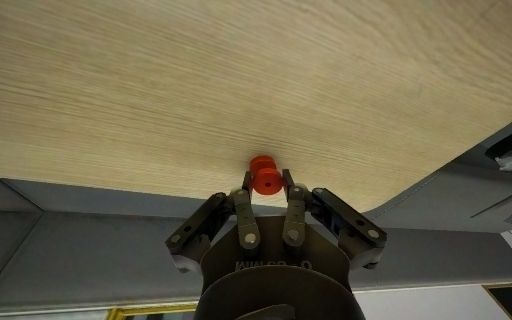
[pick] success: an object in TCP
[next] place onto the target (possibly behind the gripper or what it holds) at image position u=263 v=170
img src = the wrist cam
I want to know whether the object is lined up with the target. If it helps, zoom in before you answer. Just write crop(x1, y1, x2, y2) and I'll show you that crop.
crop(230, 130, 330, 230)
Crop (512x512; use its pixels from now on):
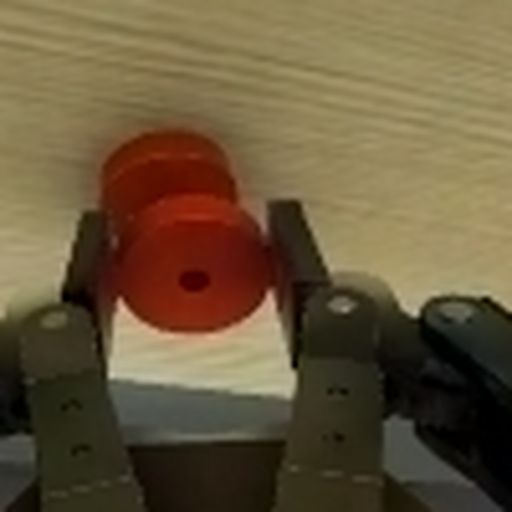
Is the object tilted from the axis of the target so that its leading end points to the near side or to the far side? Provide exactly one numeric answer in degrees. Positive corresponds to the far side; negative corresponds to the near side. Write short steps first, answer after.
Leading end at [191, 253]
10 mm back along its center line: [194, 281]
If it were straight, that would be at [197, 287]
The difference has a component of 5.2 px to the near side
At about 2.6 px/mm, that's 5.2 / 2.6 = 2.0 mm
Its back end leans asin(2.0 / 10) = 12° that way, so its leading end points to the far side
Answer: 12
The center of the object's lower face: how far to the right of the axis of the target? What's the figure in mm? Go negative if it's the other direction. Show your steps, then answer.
Leading end at [191, 253], target at [170, 206]
Gap along the axis ≈ 15.8 mm
Pushed straight on, it lands at [183, 205]
Its miss has a component of 13.9 px right
Scale that way ≈ 3.91 px/mm
Offset = 13.9 / 3.91 = 3.6 mm
Answer: 3.6
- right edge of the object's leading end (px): [267, 244]
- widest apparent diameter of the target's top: 142 px
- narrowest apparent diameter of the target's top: 96 px
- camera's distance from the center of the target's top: 20.7 cm
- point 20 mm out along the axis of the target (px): [179, 268]
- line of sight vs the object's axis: 40°
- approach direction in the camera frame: [-0.07, -0.69, 0.72]
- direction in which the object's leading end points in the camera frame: [0.00, -0.54, 0.84]
